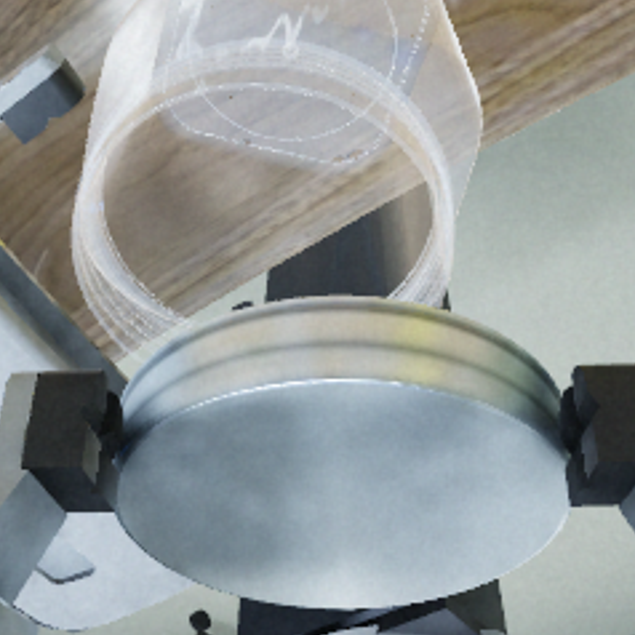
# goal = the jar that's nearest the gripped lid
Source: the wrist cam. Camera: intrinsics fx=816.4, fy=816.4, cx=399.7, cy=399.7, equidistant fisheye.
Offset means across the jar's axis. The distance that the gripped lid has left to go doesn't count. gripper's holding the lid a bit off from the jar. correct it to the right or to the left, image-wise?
to the left

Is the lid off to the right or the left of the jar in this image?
The right

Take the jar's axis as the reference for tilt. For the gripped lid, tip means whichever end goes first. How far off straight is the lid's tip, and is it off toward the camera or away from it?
10°, toward the camera

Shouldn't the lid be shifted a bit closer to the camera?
Yes

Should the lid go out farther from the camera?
No

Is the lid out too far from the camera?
Yes
